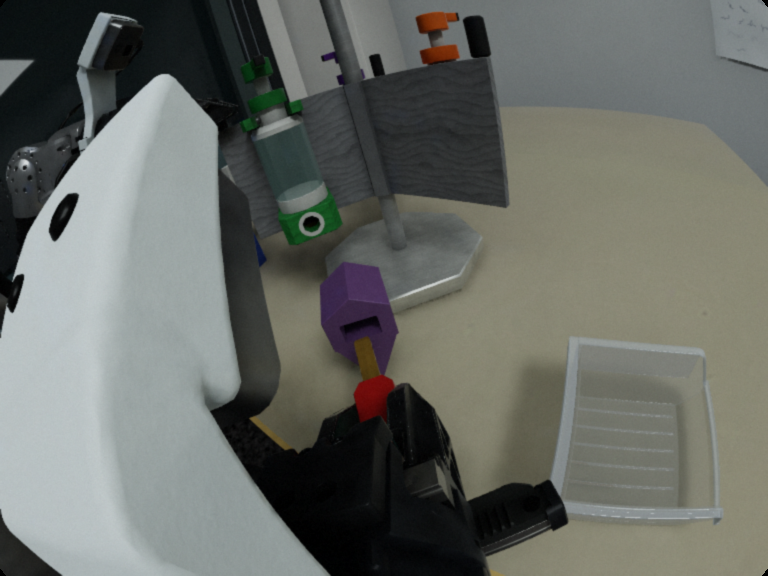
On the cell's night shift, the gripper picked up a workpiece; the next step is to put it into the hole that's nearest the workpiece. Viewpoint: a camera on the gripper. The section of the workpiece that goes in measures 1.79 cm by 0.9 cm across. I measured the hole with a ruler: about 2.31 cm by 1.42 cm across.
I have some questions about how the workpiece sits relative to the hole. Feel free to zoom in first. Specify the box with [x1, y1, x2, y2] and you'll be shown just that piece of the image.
[240, 260, 440, 460]
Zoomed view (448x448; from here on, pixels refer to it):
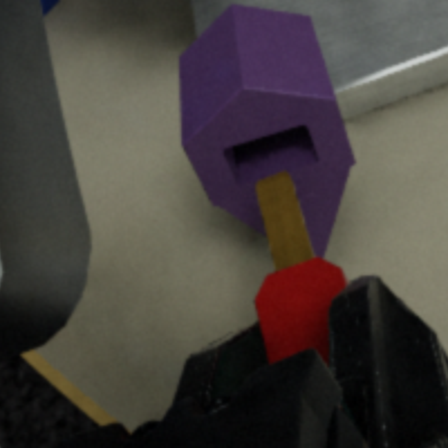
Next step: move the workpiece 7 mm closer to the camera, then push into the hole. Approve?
No. That move goes the wrong way. Swing the workpiece's tail end 3 degrees left and 7 degrees closer to the camera, pivoting on its leading end. Roll it 4 degrees clockwise, as seen from its tail end. Shift the workpiece 7 mm farther from the camera. Then guide it straight in.
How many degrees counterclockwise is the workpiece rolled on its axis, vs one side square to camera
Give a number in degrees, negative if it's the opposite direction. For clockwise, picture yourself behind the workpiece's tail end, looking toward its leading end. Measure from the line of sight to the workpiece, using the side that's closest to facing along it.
10
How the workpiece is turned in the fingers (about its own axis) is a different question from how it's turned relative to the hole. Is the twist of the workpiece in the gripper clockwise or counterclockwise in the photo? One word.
clockwise
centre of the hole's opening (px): x=271, y=156
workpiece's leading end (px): x=272, y=176
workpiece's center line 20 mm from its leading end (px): x=289, y=242
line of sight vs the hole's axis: 42 degrees
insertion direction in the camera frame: [-0.17, -0.56, 0.81]
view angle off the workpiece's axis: 51 degrees
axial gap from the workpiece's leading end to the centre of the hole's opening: 15 mm
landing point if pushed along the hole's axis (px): x=265, y=137
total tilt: 8 degrees
